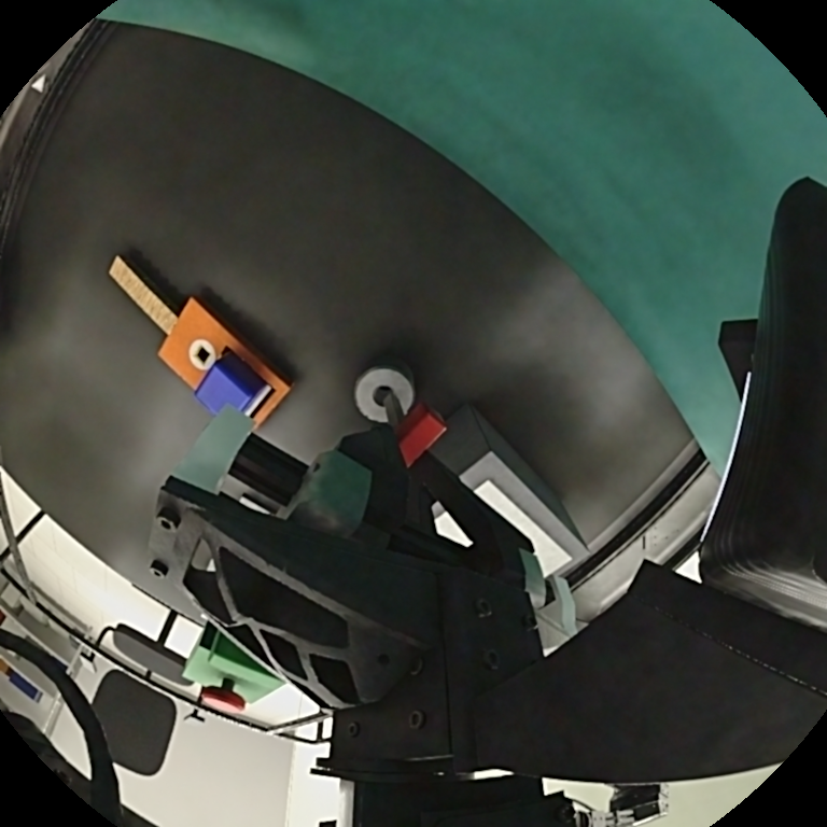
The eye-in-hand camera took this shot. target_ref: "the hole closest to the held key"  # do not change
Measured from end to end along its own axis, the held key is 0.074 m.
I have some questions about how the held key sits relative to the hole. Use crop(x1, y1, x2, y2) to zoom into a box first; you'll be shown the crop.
crop(330, 320, 440, 430)
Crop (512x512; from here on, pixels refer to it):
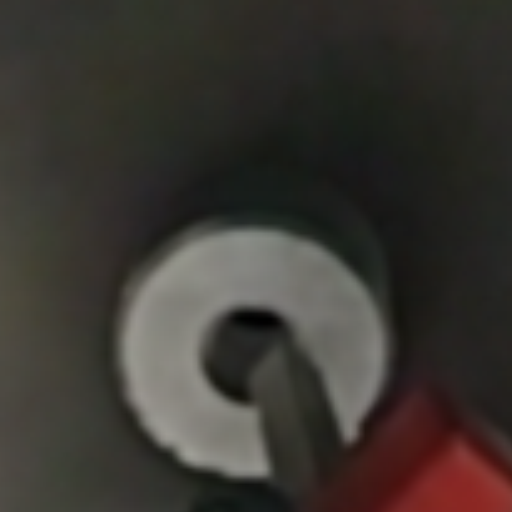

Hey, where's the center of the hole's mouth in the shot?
[254, 354]

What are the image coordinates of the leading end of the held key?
[284, 372]

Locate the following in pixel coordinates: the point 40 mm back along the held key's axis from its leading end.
[315, 487]

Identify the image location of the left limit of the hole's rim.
[200, 351]

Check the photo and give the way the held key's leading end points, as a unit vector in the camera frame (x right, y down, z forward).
[-0.15, -0.38, 0.91]

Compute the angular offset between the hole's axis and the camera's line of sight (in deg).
22.1°

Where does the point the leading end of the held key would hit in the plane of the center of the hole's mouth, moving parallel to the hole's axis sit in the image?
[285, 332]

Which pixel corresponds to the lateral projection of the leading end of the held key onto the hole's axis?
[251, 395]

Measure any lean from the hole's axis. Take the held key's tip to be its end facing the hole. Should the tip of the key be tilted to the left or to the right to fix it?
The tip should be tilted to the right.

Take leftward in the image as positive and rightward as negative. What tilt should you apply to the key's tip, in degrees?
-6.0°

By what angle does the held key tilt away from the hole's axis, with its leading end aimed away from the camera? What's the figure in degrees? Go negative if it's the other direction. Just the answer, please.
2.6

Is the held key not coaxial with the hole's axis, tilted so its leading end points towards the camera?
no

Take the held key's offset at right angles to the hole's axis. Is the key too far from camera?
No

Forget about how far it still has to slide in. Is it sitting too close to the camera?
Yes

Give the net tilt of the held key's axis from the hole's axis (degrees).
6.5°
